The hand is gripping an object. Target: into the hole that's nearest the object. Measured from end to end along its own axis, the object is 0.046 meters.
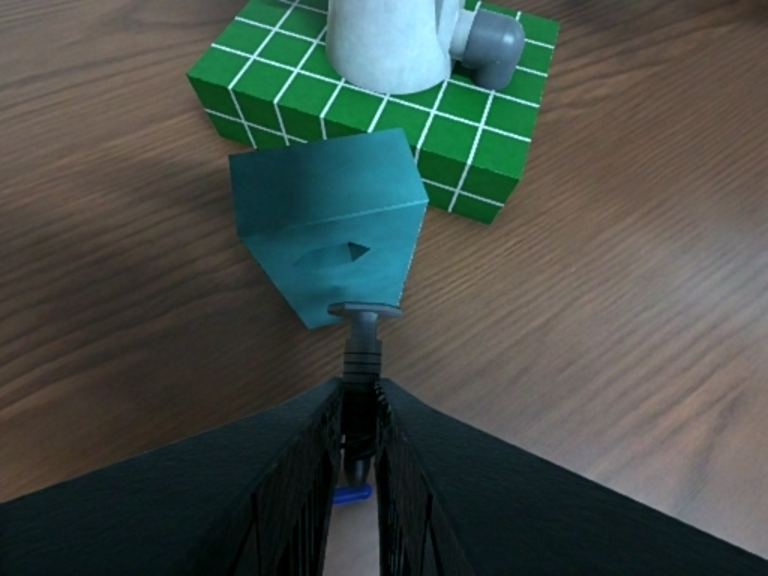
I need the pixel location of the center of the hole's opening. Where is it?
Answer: (331, 256)
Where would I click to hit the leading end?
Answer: (365, 305)
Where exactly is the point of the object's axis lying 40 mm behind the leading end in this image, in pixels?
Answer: (357, 458)
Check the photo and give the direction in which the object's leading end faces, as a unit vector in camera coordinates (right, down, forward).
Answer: [0.03, -0.96, 0.27]
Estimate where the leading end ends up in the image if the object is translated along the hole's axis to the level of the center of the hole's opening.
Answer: (352, 253)
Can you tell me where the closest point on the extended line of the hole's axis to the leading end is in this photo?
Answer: (343, 310)
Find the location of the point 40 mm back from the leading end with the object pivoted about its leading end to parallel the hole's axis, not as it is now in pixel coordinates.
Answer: (402, 455)
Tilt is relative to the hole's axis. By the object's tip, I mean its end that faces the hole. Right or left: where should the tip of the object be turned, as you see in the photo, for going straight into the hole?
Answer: left
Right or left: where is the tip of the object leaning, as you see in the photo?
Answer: right
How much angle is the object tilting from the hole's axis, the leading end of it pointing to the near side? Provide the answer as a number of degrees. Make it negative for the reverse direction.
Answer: +5
